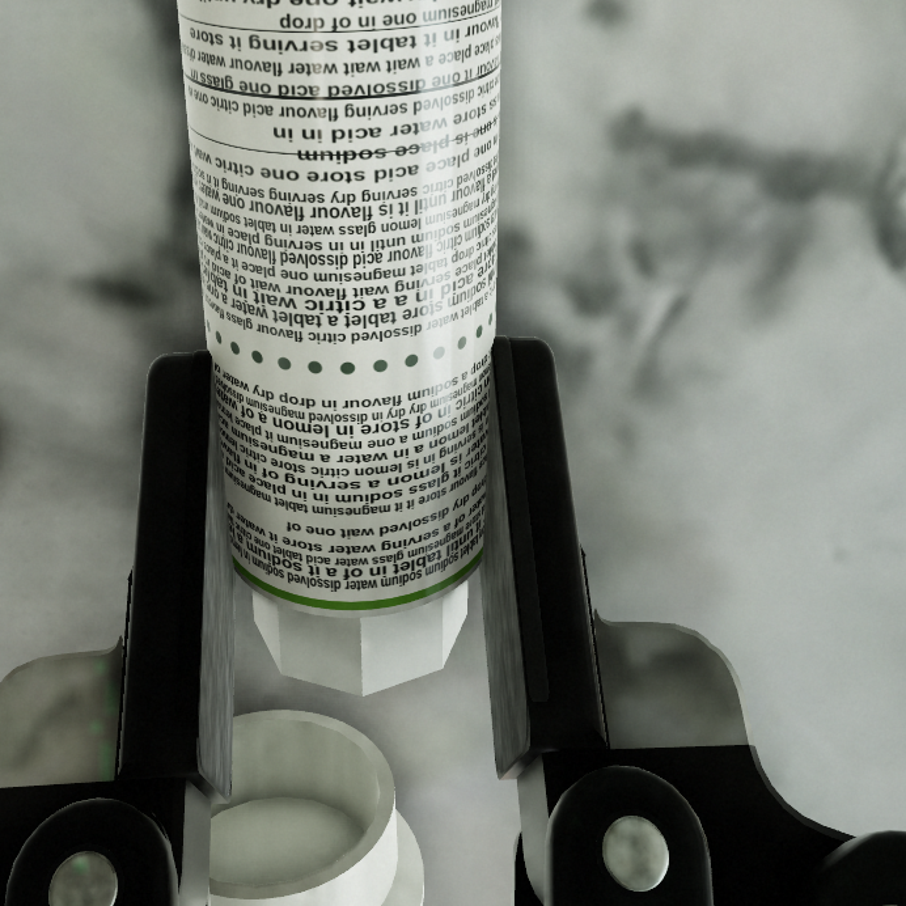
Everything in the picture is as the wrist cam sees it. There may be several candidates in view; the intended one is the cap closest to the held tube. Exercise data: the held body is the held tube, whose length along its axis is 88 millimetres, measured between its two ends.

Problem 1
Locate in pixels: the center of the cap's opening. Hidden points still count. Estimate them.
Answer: (268, 794)
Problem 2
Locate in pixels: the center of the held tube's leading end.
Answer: (361, 617)
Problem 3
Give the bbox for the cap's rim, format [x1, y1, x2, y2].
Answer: [157, 719, 378, 884]
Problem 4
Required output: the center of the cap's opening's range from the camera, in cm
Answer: 14.0 cm
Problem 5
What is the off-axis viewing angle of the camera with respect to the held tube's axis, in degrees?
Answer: 50
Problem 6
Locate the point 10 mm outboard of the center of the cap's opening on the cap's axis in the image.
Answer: (264, 718)
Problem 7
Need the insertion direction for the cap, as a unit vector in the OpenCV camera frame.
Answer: [0.02, 0.97, 0.25]
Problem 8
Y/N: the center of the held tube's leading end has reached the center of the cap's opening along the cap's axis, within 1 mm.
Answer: no
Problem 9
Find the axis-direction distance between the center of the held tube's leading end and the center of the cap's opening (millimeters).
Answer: 20.0
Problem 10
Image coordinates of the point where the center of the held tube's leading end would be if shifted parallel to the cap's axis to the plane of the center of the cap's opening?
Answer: (365, 768)
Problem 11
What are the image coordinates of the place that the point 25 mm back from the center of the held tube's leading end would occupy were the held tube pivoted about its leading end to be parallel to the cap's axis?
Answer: (355, 410)
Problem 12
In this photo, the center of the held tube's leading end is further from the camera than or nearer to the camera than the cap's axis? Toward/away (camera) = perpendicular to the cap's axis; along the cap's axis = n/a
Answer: further
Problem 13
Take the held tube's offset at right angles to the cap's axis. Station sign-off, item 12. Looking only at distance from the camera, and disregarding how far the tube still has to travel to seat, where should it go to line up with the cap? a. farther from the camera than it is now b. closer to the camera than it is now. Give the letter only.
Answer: b
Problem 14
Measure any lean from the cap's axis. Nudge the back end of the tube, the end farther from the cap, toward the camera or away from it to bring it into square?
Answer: Away from it
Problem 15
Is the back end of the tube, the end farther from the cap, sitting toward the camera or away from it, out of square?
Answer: Toward the camera
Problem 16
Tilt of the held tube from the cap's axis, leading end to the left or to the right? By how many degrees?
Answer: 1° right
